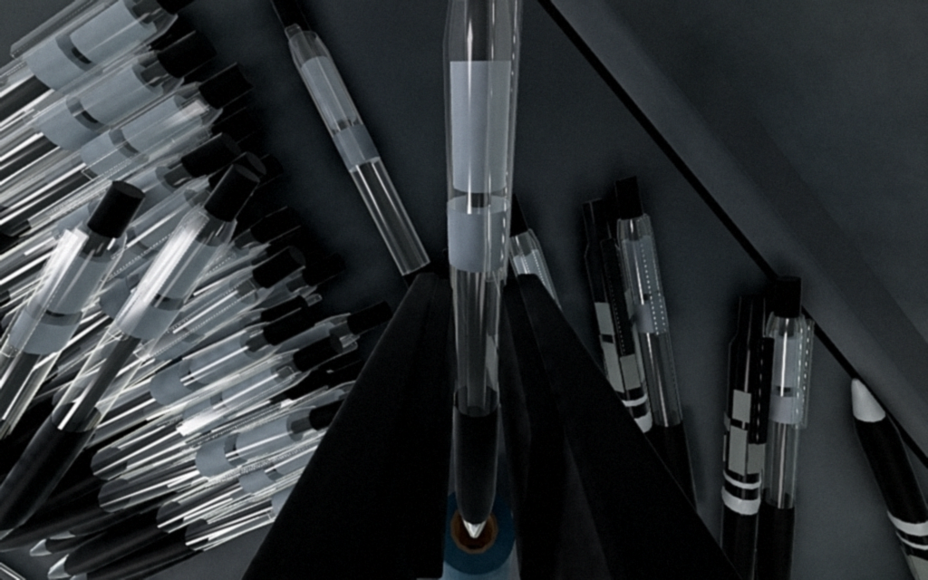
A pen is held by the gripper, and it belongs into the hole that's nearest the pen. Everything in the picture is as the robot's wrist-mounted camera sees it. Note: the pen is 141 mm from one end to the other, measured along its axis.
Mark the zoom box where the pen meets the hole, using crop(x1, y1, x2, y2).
crop(400, 440, 540, 580)
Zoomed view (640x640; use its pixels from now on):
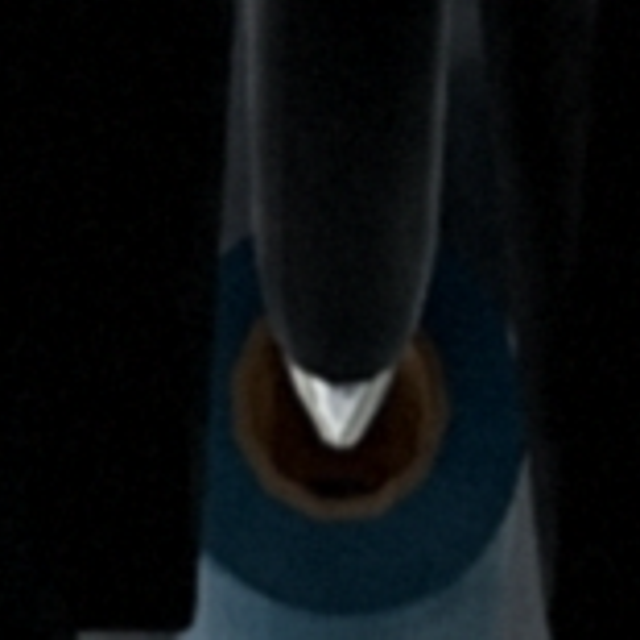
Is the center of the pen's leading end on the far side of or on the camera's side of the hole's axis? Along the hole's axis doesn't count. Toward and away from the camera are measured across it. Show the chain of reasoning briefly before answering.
Leading end at [341, 430], hole at [338, 395]
Gap along the axis ≈ 1.6 mm
Pushed straight in, it lands at [341, 441]
Its miss has a component of 45.1 px towards the camera
Scale that way ≈ 16.38 px/mm
Offset = 45.1 / 16.38 = 2.8 mm
Answer: camera's side
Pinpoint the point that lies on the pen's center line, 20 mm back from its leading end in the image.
[343, 252]
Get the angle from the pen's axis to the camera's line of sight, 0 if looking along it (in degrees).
27
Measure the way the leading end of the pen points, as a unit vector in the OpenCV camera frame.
[0.01, 0.86, 0.51]
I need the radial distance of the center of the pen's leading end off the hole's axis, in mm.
2.8
